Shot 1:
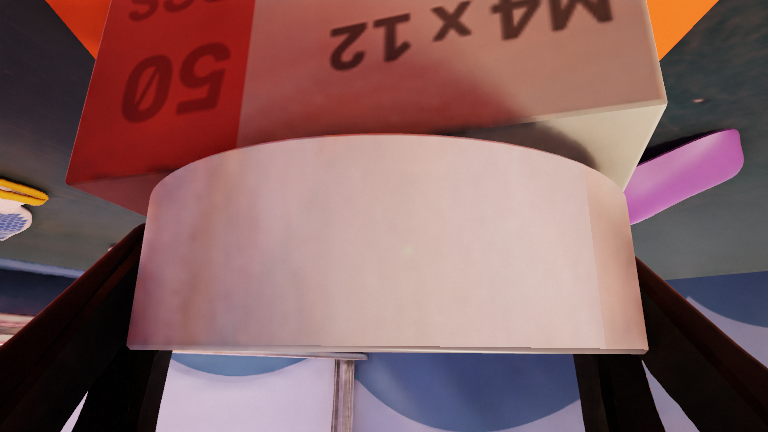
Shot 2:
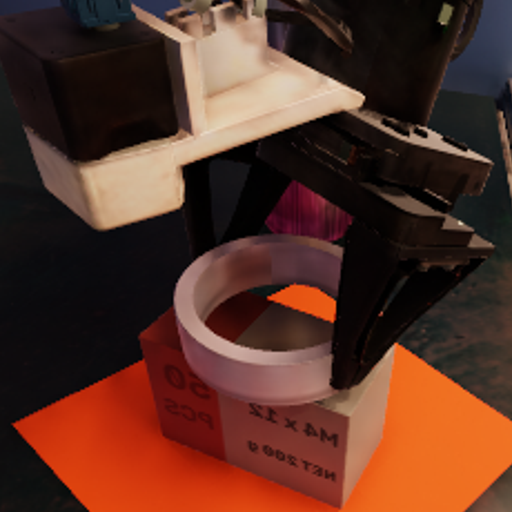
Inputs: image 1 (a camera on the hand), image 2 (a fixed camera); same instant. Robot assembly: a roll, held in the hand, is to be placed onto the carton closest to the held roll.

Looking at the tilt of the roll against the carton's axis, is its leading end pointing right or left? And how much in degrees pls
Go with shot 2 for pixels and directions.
right, 1.5°

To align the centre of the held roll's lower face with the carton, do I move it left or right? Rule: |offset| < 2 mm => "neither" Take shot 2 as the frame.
left

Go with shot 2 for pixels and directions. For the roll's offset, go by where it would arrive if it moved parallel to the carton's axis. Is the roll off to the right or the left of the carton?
It's off to the right.

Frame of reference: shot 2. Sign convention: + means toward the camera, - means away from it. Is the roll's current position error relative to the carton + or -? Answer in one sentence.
The error is +.

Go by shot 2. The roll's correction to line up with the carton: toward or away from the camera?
Away

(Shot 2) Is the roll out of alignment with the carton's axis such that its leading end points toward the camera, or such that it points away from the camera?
away

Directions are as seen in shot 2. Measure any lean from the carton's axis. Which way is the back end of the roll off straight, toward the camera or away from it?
Toward the camera, by 1.7°.

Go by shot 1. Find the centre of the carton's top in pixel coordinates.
[360, 205]

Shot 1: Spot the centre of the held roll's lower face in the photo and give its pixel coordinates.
[387, 228]

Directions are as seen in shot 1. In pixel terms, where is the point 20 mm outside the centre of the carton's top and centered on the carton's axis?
[357, 300]

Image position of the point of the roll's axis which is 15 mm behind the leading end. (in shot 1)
[386, 303]

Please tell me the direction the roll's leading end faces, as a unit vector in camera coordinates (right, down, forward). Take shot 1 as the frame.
[0.01, -0.96, 0.28]

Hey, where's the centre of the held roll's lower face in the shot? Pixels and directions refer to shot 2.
[283, 333]

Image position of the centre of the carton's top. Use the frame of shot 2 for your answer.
[271, 339]

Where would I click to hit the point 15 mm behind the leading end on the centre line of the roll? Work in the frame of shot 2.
[282, 308]

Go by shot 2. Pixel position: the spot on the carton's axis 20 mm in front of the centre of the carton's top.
[269, 305]

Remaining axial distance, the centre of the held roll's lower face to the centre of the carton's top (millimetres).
5.8 mm

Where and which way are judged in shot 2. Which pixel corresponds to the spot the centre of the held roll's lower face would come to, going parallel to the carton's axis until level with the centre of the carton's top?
[283, 343]

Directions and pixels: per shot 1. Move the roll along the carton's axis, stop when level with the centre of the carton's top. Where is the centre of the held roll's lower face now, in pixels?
[387, 202]
